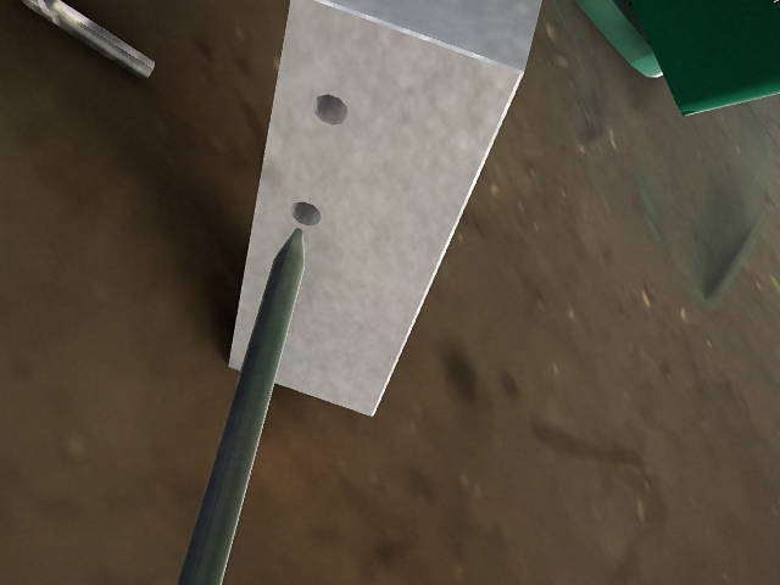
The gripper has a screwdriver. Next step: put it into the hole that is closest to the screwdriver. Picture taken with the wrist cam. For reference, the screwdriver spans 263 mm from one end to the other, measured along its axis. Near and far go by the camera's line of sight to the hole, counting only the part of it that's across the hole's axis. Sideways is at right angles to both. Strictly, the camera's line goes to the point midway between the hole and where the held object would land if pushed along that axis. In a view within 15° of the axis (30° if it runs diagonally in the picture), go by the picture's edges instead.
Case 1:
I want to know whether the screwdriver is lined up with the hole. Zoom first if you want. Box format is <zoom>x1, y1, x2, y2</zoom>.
<zoom>190, 110, 420, 340</zoom>
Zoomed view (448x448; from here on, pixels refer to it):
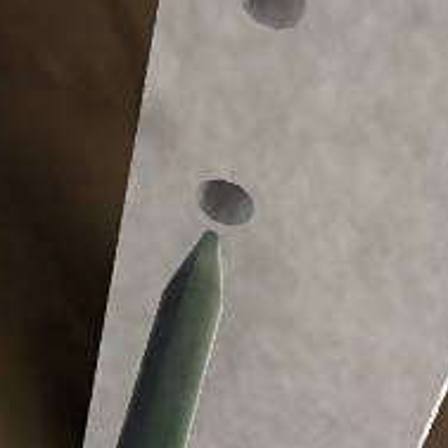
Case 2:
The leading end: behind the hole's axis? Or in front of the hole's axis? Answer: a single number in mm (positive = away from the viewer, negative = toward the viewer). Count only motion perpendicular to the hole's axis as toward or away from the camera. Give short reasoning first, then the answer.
Leading end at (210, 237), hole at (225, 202)
Gap along the axis ≈ 7.4 mm
Pushed straight in, it lands at (232, 188)
Its miss has a component of 16.2 px toward the viewer
Scale that way ≈ 6.53 px/mm
Offset = 16.2 / 6.53 = 2.5 mm
Answer: -2.5
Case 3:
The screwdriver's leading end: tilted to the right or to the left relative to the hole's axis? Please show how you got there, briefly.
Leading end at (210, 237)
20 mm back along its center line: (169, 380)
If it were straight, that would be at (144, 384)
The difference has a component of 21.0 px to the right
At about 10.81 px/mm, that's 21.0 / 10.81 = 1.9 mm
Its tail end leans asin(1.9 / 20) = 5° that way, so its leading end points to the left
Answer: left
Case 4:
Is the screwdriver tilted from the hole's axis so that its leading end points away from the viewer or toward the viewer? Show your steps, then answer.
If it were straight, the screwdriver would be seen about 49° from end-on
It's seen about 44° from end-on
Its tail end leans 49 - 44 = 5° toward the viewer, so its leading end points away from the viewer
Answer: away
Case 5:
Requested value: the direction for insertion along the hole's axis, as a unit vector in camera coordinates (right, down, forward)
[0.24, -0.73, 0.64]
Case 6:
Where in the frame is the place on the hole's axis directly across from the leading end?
(203, 251)
